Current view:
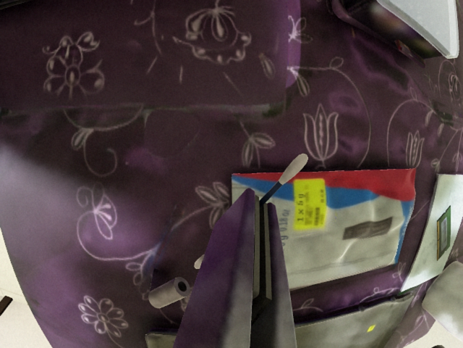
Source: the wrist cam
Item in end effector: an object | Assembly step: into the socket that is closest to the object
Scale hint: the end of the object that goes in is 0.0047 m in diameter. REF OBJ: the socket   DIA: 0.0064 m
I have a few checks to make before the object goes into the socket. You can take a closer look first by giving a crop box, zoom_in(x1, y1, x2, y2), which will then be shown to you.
zoom_in(140, 210, 240, 310)
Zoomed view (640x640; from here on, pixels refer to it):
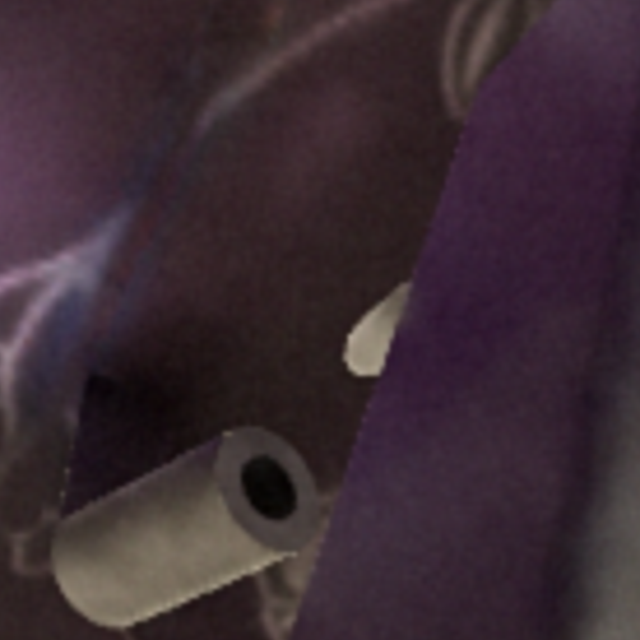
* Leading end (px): (355, 364)
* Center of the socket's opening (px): (269, 488)
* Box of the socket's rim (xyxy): [241, 455, 296, 521]
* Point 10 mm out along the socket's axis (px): (346, 448)
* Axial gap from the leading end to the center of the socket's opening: 15 mm
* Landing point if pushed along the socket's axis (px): (241, 428)
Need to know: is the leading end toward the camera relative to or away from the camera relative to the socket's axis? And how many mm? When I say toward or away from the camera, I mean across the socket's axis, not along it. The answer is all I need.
1 mm away
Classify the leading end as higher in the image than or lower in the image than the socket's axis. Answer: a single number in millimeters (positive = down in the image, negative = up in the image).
-6
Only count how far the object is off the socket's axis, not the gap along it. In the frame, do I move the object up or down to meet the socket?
down
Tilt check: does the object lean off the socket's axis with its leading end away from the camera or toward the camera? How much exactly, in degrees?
Hard to tell from this view: probably between 3 degrees away and 31 degrees away. I'd look again from closer, or from another side.
